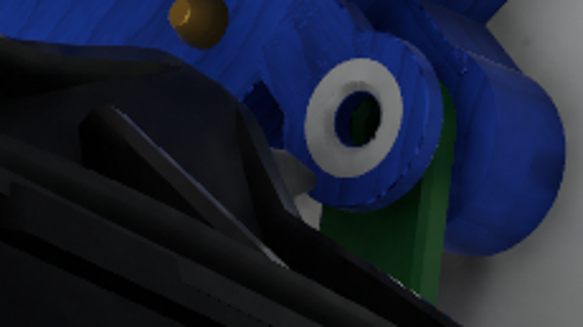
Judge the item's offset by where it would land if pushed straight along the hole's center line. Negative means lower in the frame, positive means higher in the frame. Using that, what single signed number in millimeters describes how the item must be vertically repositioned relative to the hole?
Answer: +9.5 mm

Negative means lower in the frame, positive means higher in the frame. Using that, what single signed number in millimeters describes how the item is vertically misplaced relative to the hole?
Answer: -9.5 mm

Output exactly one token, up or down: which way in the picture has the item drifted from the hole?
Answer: down

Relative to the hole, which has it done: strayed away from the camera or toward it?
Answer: away

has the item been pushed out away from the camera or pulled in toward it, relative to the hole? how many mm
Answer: pushed out away from the camera, 1.5 mm

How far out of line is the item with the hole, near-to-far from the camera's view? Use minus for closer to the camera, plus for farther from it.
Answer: +1.5 mm
